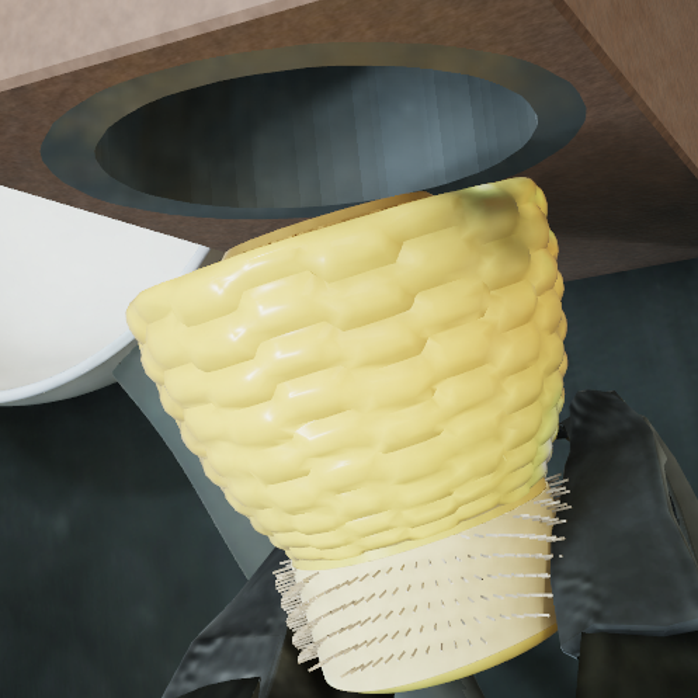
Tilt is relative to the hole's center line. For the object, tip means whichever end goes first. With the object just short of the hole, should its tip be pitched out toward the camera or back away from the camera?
Back away from the camera
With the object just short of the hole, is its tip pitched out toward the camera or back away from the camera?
Out toward the camera
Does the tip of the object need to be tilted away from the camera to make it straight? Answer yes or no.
yes
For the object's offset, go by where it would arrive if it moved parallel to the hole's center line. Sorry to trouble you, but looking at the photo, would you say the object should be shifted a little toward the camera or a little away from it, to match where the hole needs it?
away
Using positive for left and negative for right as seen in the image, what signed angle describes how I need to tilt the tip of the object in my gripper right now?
-12°
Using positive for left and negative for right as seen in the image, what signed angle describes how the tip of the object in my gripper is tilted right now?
12°
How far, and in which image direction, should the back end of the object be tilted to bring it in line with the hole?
12° to the left
